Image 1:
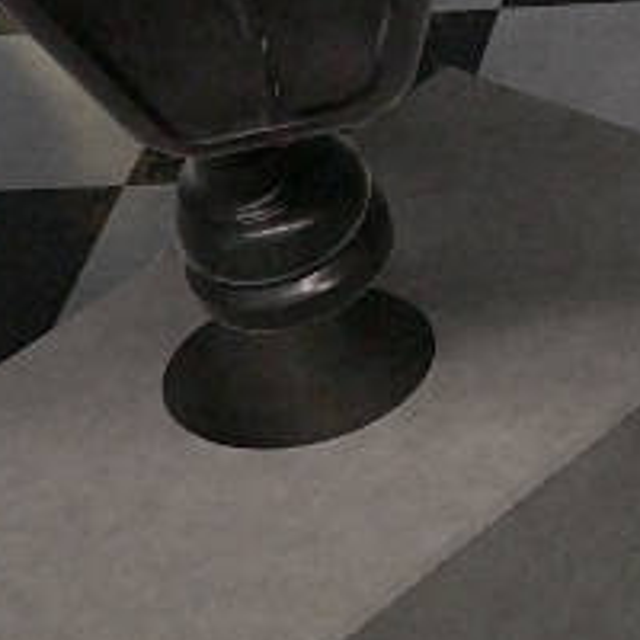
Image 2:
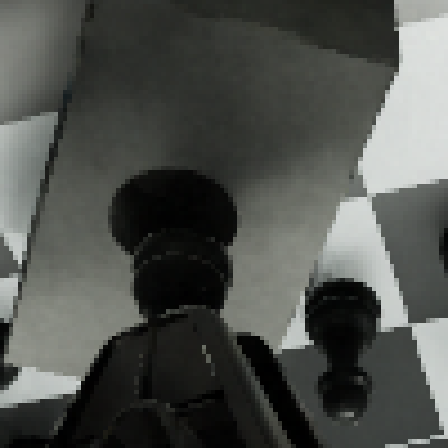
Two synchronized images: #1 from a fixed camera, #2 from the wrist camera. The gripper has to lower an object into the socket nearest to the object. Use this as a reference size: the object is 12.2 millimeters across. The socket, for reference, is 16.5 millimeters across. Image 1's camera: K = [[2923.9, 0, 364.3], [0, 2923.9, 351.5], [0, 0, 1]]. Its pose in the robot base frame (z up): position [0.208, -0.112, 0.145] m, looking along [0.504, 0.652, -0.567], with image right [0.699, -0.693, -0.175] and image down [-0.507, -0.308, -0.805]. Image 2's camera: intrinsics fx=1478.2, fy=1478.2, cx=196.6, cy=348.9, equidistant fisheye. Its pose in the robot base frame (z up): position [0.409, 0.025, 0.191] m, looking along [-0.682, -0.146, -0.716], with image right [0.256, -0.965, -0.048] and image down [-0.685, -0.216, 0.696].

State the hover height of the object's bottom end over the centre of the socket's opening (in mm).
8
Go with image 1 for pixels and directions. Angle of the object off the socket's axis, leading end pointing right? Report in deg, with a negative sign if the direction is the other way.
+8
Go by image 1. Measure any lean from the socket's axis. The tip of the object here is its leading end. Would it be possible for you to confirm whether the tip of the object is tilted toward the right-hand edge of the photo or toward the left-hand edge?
It is tilted toward the right-hand edge.
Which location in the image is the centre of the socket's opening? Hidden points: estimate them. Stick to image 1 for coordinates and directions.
[297, 363]
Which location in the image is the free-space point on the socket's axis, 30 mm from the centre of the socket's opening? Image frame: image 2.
[157, 390]
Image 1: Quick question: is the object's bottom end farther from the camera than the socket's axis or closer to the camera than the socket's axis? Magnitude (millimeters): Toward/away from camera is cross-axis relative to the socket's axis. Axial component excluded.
1 mm closer
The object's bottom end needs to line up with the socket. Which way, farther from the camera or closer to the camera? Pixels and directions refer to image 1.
farther
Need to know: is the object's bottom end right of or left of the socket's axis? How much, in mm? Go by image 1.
1 mm right
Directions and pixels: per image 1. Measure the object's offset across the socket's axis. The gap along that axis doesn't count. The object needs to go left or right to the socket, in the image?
Left
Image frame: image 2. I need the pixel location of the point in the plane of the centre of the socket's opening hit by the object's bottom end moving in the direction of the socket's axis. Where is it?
[186, 221]
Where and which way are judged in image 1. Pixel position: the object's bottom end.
[296, 262]
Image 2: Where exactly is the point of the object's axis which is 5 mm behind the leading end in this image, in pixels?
[178, 293]
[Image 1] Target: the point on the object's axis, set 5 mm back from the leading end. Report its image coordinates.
[268, 197]
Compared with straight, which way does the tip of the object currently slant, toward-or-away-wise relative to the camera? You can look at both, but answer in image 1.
Away from the camera
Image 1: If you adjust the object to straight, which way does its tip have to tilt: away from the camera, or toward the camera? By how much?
Toward the camera, 5 degrees
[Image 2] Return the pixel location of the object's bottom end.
[183, 261]
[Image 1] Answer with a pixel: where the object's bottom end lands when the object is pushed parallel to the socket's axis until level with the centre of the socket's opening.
[321, 370]
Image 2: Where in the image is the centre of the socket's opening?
[173, 220]
